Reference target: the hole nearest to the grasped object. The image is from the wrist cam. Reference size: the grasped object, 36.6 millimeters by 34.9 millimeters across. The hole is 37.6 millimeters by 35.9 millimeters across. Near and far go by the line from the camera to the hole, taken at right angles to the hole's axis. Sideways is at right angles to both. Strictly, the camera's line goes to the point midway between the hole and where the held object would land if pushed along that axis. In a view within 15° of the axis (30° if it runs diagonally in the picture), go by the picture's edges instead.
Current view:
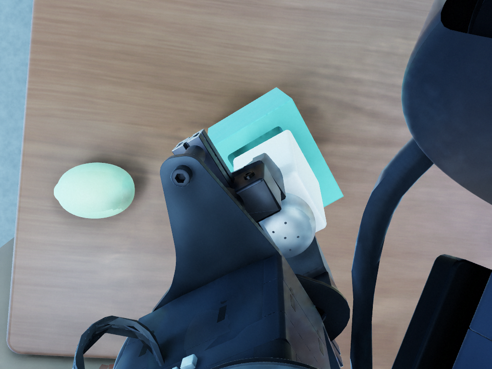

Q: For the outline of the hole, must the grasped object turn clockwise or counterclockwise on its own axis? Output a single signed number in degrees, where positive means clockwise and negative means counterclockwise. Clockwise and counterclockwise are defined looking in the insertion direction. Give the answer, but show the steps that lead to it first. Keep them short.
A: Across its leading end, its midline runs from (248, 186) to (304, 156)
Matched to the hole, that would run from (248, 186) to (304, 156)
So it's rolled about 0°
=> 0
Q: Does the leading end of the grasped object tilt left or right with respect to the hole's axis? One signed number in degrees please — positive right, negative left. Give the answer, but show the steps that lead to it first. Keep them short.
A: Leading end at (276, 171)
50 mm back along its center line: (281, 210)
If it were straight, that would be at (293, 209)
The difference has a component of 12.2 px left
At about 2.35 px/mm, that's 12.2 / 2.35 = 5.2 mm
Its rear end leans asin(5.2 / 50) = 6° that way, so its leading end points right
=> 6
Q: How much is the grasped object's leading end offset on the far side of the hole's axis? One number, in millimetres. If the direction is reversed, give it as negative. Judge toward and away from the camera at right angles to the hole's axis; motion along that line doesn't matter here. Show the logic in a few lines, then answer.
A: Leading end at (276, 171), hole at (268, 167)
Gap along the axis ≈ 17.8 mm
Pushed straight in, it lands at (271, 162)
Its miss has a component of 3.0 px to the near side
Scale that way ≈ 1.59 px/mm
Offset = 3.0 / 1.59 = 1.9 mm
=> -1.9
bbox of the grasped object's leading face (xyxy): [231, 127, 319, 212]
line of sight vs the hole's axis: 19 degrees
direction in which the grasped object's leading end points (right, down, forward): [0.03, -0.36, 0.93]
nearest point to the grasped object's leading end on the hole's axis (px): (272, 177)
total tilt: 6 degrees
